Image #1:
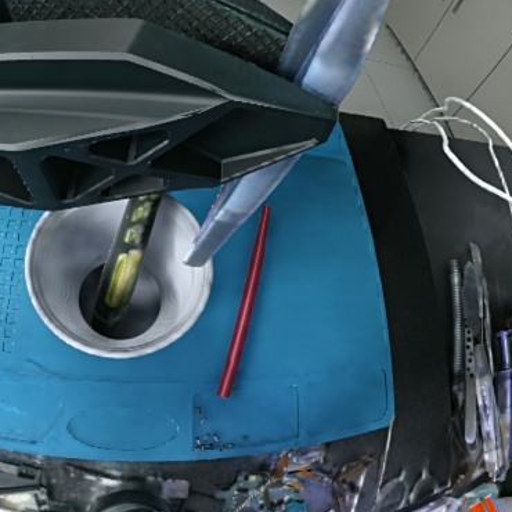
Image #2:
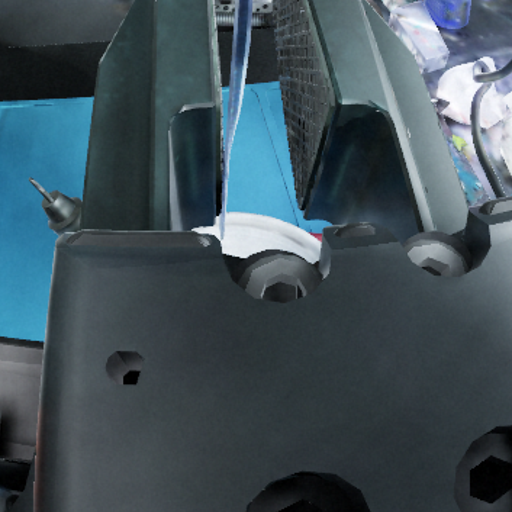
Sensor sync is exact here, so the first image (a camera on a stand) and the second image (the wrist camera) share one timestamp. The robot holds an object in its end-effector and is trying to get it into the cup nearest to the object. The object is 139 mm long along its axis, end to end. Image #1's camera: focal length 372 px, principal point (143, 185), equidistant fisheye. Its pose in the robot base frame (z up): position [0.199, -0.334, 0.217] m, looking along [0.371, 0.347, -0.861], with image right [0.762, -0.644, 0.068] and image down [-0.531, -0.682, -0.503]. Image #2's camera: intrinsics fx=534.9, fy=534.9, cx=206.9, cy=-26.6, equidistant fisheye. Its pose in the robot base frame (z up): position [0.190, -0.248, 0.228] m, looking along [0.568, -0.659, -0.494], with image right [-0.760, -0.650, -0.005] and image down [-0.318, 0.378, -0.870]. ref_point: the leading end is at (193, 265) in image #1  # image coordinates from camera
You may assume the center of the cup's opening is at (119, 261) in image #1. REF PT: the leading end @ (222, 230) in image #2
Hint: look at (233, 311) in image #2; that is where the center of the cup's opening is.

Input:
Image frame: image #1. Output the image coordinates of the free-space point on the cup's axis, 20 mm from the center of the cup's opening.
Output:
(119, 241)
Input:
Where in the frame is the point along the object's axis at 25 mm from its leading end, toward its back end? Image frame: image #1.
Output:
(209, 240)
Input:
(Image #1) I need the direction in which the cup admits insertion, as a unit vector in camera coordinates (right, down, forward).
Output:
[-0.07, 0.50, 0.86]
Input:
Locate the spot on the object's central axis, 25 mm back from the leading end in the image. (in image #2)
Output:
(224, 178)
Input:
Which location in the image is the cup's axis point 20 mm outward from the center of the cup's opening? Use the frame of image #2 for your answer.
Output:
(236, 279)
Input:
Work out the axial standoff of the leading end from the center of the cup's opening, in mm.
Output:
2 mm
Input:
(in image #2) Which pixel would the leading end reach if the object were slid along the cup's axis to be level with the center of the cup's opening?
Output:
(222, 232)
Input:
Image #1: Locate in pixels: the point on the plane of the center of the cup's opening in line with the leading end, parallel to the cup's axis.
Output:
(192, 266)
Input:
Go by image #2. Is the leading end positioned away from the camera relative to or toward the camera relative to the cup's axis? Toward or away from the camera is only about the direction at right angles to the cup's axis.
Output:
away
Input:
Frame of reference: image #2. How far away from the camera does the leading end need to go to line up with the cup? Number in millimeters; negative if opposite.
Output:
-27
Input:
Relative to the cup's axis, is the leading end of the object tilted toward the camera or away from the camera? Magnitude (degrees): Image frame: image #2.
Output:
toward, 1°
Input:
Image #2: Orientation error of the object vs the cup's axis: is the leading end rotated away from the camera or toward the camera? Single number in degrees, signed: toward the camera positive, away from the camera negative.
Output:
1
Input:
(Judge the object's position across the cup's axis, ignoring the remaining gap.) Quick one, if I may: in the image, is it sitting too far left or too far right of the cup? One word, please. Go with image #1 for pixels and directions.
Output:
right
